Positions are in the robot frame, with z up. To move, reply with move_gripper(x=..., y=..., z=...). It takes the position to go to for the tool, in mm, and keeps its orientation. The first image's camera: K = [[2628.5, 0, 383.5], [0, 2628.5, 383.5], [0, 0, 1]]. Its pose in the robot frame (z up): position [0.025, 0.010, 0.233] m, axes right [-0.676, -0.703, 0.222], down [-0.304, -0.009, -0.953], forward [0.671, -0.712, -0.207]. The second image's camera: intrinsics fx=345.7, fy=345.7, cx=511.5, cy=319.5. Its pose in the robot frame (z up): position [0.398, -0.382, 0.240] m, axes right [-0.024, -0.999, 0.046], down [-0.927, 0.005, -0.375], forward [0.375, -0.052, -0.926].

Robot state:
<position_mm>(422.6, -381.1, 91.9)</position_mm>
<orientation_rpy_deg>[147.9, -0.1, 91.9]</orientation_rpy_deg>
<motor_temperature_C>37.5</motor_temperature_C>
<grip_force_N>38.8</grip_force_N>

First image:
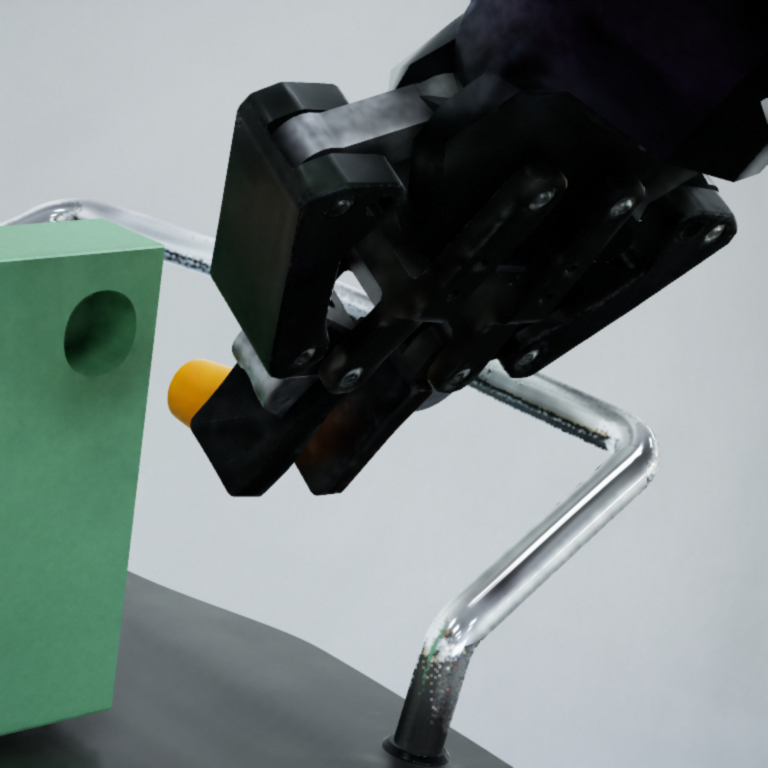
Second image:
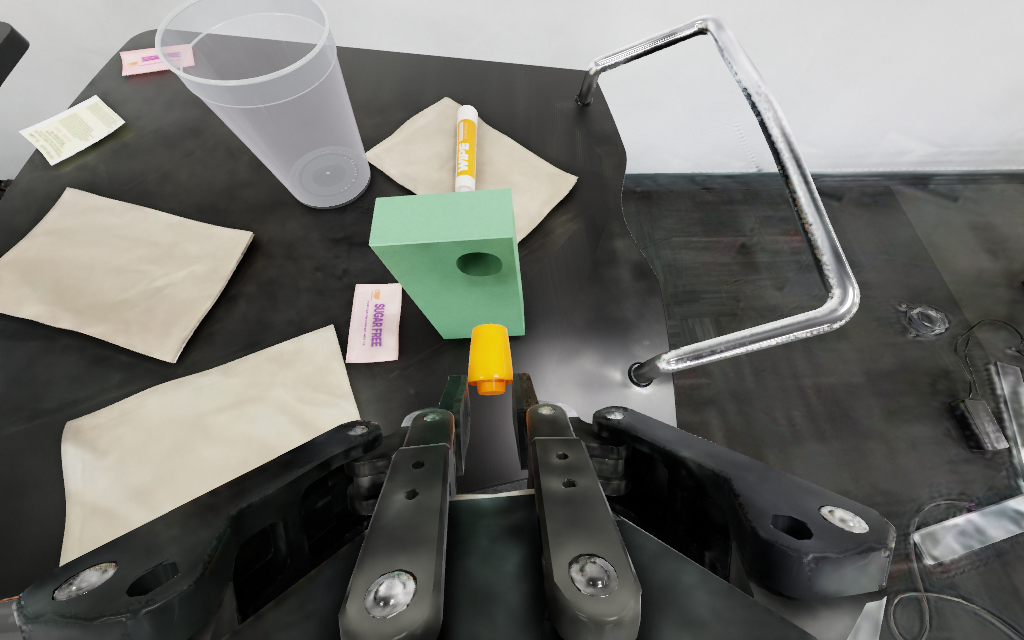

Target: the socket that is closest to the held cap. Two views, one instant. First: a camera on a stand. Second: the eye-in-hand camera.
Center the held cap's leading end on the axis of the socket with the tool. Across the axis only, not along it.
move_gripper(x=422.6, y=-376.6, z=95.9)
